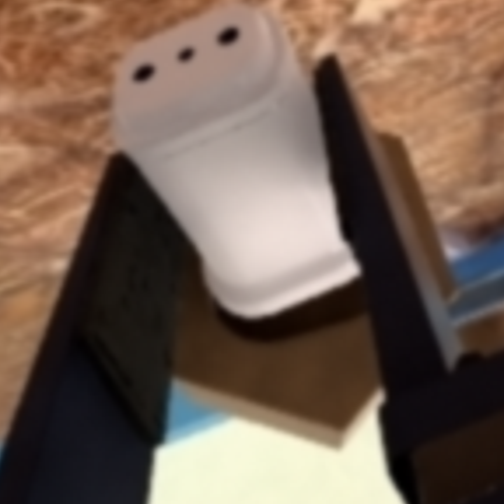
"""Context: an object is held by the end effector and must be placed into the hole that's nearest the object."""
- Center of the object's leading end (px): (296, 232)
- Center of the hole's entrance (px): (297, 245)
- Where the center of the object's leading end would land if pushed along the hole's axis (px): (297, 246)

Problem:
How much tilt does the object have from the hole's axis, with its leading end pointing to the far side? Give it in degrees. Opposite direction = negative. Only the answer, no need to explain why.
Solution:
-19

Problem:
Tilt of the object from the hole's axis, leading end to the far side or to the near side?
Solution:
Near side

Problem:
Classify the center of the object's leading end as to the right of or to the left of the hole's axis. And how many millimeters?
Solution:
0 mm

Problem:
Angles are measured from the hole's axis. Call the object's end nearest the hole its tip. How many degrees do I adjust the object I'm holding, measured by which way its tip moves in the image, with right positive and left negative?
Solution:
-19°

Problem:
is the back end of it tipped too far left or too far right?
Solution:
left
